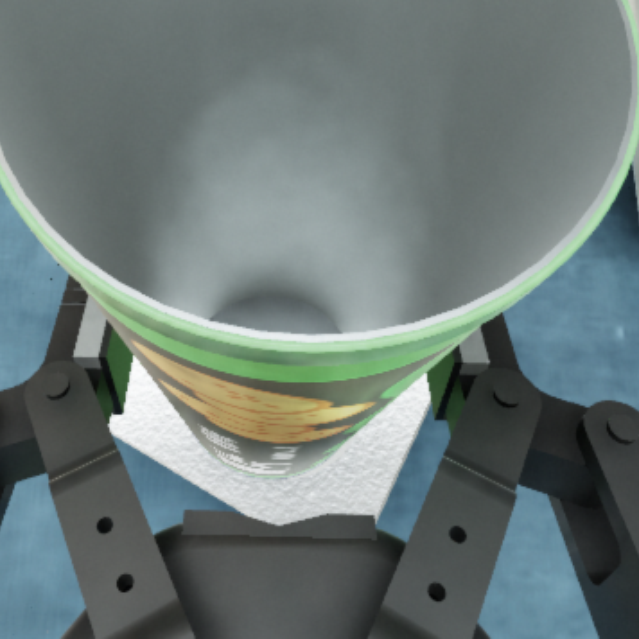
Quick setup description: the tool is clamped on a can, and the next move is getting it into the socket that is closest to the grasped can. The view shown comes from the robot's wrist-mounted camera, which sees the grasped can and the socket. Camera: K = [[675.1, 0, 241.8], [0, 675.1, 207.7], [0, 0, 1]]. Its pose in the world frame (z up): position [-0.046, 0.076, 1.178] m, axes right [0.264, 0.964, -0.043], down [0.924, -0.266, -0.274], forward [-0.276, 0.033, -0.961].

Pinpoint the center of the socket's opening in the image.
(279, 384)

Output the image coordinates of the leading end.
(269, 383)

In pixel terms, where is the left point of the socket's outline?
(190, 384)

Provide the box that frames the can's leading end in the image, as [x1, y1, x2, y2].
[179, 296, 360, 479]

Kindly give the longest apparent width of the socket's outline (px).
185 px

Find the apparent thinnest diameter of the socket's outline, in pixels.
178 px

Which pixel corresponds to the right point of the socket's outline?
(368, 384)

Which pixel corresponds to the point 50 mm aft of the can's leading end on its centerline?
(272, 353)

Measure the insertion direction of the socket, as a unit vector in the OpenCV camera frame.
[0.04, 0.27, 0.96]

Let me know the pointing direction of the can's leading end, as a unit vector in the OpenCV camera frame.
[0.02, 0.42, 0.91]

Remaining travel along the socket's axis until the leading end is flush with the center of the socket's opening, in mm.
Hard to tell when looking along the axis: roughly 0 to 22 mm. A look from the side would settle it.

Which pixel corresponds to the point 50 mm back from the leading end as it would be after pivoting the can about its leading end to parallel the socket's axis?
(269, 378)

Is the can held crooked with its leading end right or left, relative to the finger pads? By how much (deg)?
left, 1 degree

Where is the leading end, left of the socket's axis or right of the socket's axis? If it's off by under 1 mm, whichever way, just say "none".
left

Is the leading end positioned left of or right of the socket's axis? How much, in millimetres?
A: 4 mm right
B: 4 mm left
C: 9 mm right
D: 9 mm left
B

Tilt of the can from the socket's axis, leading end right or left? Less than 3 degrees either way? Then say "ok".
ok

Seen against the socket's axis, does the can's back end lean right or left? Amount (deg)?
right, 1 degree

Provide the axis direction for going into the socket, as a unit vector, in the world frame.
[0.00, 0.00, -1.00]

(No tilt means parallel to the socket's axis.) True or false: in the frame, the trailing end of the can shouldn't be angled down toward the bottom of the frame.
False

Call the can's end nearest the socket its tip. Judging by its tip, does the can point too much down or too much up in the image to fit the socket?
down

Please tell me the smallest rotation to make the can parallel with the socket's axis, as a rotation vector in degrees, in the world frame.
[4, 8, 0]

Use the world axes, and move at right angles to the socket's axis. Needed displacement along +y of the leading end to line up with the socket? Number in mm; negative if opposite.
3

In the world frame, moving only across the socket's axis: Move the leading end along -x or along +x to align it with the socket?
+x
